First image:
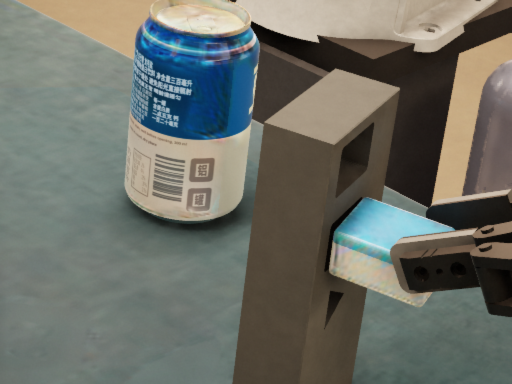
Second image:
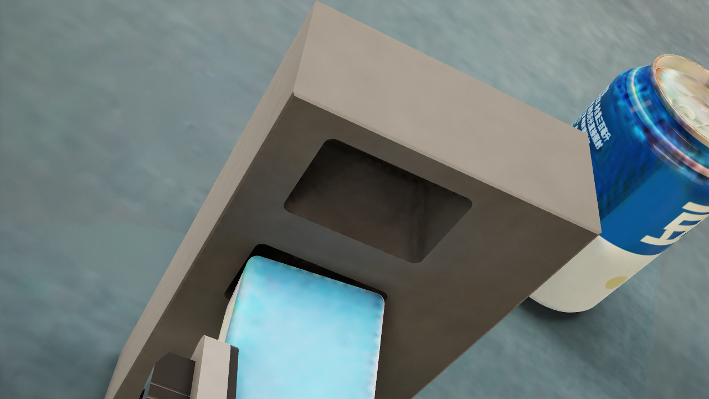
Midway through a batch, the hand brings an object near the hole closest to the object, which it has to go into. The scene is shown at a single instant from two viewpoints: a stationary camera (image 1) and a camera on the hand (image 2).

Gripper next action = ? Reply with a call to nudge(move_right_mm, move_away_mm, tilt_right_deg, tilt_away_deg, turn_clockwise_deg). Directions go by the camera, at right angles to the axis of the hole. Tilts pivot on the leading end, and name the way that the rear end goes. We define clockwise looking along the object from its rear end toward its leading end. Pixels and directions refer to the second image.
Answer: nudge(-0.3, 0.2, 0, -2, 6)
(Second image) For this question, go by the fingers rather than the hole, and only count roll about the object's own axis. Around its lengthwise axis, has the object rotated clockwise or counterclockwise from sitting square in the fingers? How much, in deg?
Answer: Counterclockwise, 6°
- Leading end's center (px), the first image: (345, 233)
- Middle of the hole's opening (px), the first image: (343, 234)
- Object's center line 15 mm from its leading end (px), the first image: (378, 246)
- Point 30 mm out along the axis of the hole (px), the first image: (409, 256)
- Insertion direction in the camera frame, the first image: [-0.88, -0.30, 0.36]
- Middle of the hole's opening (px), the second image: (304, 295)
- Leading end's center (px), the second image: (305, 298)
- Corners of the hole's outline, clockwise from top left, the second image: (258, 241), (390, 294), (345, 343), (221, 296)
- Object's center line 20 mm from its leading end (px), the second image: (290, 375)
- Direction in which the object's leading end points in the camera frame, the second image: [0.11, -0.73, 0.68]
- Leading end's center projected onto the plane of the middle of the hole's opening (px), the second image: (305, 295)
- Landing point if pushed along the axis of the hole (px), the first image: (343, 233)
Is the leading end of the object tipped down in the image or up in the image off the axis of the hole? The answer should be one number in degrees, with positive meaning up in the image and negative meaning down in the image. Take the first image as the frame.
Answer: +1
